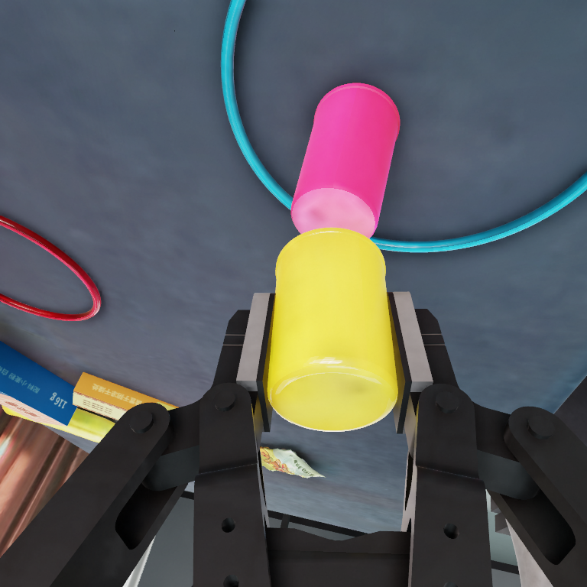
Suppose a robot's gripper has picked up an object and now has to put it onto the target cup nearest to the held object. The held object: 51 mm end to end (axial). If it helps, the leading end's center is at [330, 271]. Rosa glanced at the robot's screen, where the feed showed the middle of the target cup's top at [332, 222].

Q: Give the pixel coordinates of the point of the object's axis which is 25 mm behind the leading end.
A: [330, 326]
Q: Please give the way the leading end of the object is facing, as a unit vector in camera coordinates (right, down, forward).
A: [0.05, -0.71, 0.70]
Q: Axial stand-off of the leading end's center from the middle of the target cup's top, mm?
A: 6 mm
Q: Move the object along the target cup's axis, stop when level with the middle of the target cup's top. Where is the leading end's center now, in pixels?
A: [333, 257]
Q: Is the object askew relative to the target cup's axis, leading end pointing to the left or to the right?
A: Left
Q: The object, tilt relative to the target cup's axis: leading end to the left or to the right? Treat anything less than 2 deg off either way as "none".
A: Left
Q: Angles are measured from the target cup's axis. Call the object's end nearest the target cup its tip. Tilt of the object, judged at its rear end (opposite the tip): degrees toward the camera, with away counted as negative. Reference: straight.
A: 10°
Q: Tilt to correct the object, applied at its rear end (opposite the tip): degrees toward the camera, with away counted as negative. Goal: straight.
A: -10°
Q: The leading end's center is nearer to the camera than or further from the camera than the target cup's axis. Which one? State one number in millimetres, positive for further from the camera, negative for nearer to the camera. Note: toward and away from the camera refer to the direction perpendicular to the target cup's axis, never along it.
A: 17
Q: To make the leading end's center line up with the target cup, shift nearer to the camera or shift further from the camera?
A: Nearer
